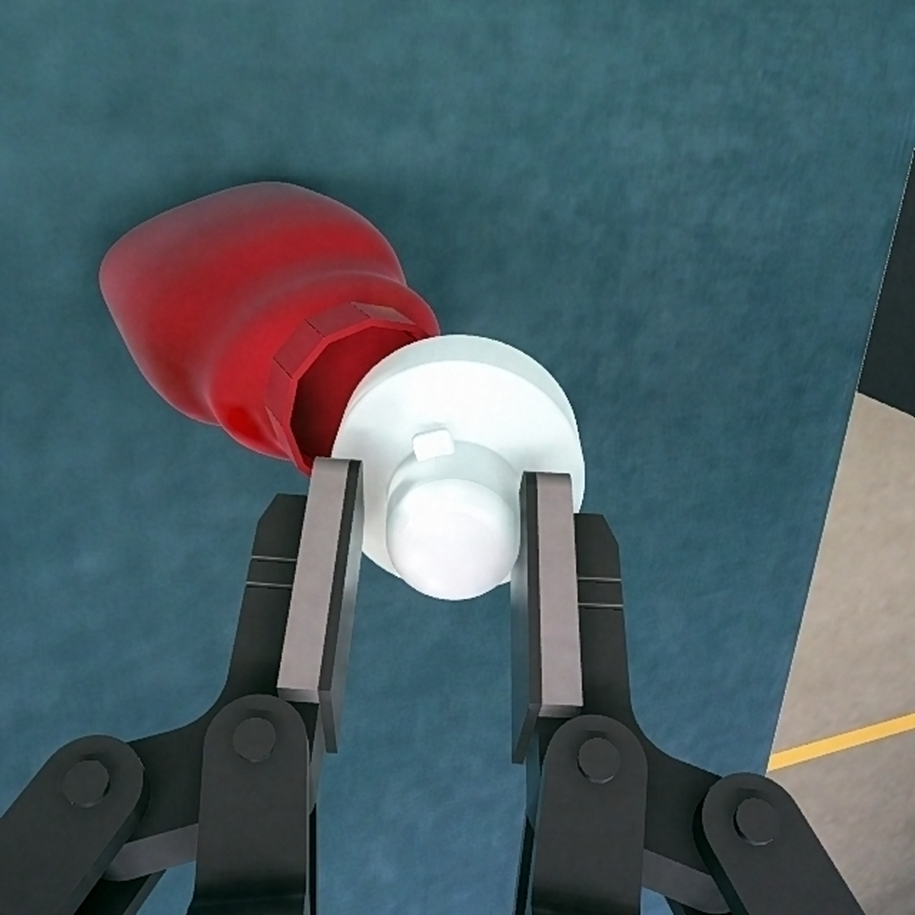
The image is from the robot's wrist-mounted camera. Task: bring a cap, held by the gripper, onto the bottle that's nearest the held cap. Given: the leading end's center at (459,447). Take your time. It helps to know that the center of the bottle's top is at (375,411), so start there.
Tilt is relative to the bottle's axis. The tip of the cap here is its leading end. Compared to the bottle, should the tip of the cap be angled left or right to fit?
Left.
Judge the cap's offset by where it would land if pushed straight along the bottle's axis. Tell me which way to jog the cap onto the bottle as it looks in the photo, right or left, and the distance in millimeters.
Left, 8 millimeters
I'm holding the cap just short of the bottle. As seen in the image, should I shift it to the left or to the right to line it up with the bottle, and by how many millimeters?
To the left, 8 mm
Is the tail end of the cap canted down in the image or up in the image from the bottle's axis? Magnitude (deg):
Down, 1°
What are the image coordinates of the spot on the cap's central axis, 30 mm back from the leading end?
(453,530)
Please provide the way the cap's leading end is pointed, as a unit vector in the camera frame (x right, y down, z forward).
[0.03, -0.42, 0.91]
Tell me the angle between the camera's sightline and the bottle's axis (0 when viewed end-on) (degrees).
29°
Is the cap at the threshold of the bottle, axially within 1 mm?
No
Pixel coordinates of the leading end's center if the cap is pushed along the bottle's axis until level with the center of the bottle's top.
(415,408)
